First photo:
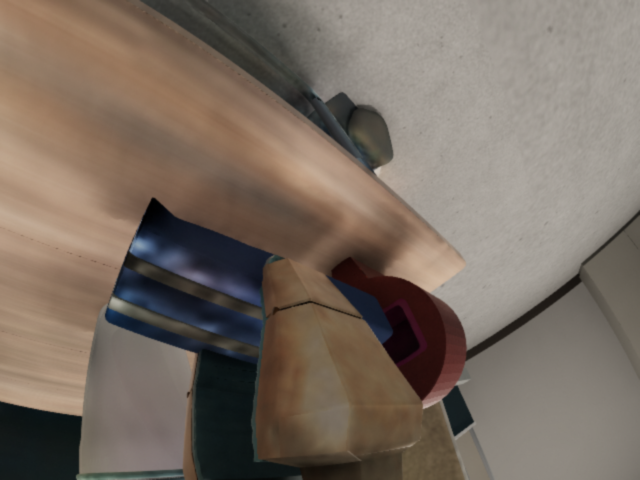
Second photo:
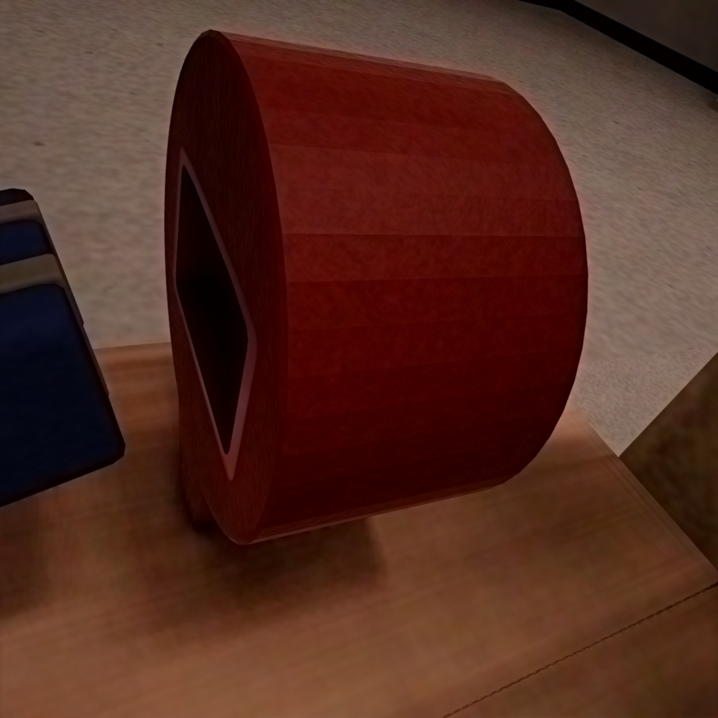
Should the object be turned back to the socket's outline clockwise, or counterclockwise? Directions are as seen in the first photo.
clockwise
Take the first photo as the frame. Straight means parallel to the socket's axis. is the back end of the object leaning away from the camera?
yes
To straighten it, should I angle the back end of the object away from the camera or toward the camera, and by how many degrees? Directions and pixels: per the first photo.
Toward the camera, 14 degrees
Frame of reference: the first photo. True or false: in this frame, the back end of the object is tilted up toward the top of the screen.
True
